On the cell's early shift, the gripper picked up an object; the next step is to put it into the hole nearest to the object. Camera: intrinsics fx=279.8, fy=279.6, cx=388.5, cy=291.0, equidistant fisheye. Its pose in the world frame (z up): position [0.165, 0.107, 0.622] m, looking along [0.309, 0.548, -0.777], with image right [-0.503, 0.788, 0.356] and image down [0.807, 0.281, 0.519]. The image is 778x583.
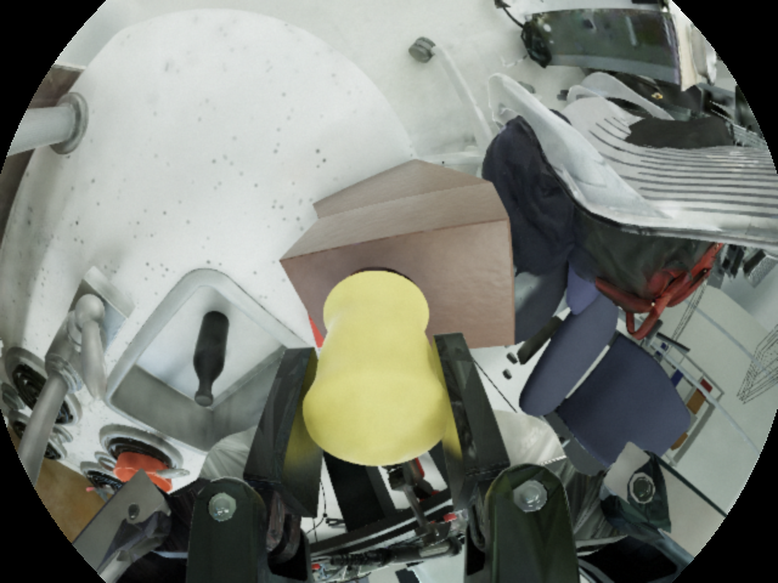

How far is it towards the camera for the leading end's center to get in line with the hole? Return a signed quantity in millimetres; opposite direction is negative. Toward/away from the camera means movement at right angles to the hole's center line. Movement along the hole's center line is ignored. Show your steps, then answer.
Leading end at [376, 317], hole at [381, 303]
Gap along the axis ≈ 24.8 mm
Pushed straight in, it lands at [390, 275]
Its miss has a component of 29.6 px towards the camera
Scale that way ≈ 1.88 px/mm
Offset = 29.6 / 1.88 = 15.7 mm
Answer: -15.7
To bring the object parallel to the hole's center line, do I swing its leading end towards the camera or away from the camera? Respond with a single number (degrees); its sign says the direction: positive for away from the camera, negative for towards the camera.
-12
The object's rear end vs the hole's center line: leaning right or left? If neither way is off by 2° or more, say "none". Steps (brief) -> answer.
Leading end at [376, 317]
30 mm back along its center line: [376, 387]
If it were straight, that would be at [349, 395]
The difference has a component of 22.7 px right
At about 4.02 px/mm, that's 22.7 / 4.02 = 5.6 mm
Its rear end leans asin(5.6 / 30) = 11° that way, so its leading end points left
Answer: right
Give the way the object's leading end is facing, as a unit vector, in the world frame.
[-0.11, 0.31, -0.95]
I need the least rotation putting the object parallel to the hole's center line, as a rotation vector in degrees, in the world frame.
[7, 14, 4]
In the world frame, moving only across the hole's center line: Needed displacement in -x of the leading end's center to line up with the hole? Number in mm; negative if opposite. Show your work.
Move right ≈ 0.3 mm, along [-0.21, 0.84, 0.50]
Move away from the camera ≈ 15.8 mm, along [0.91, 0.35, -0.21]
x: 0.3 × -0.21 + 15.8 × 0.91 = 14.3 mm
Answer: -14.3
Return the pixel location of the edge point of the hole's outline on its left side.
[341, 289]
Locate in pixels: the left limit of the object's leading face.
[324, 305]
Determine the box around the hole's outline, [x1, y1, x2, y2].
[340, 266, 425, 333]
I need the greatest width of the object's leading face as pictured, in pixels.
105 px
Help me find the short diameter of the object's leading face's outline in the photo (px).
86 px
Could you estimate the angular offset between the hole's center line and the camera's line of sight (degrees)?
42°
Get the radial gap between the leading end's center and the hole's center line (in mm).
15.8 mm
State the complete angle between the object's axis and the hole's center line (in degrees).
16°
